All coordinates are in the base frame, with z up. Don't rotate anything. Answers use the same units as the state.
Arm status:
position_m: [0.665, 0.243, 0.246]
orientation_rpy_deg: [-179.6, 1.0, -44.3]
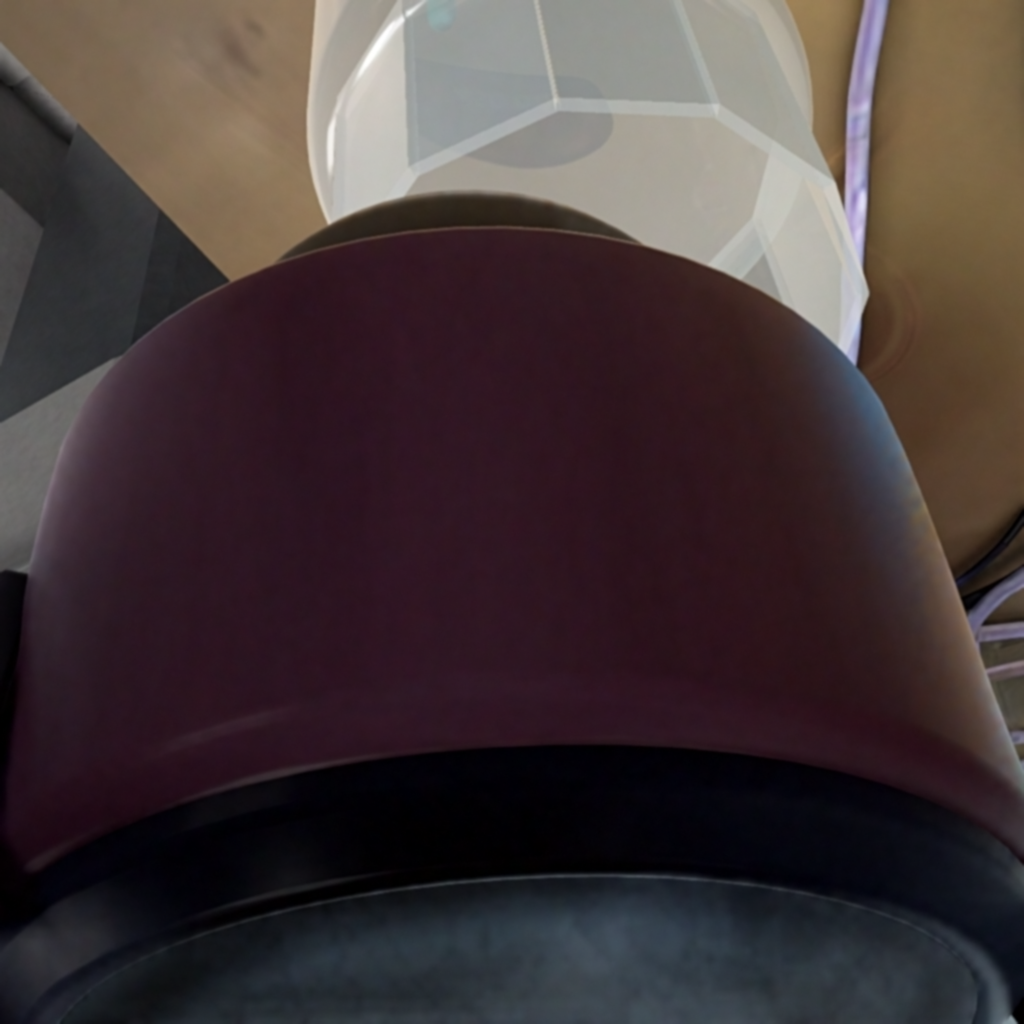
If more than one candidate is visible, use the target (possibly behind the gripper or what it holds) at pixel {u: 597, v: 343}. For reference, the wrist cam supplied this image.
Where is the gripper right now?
[0.665, 0.243, 0.246]
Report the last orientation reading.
[-179.6, 1.0, -44.3]
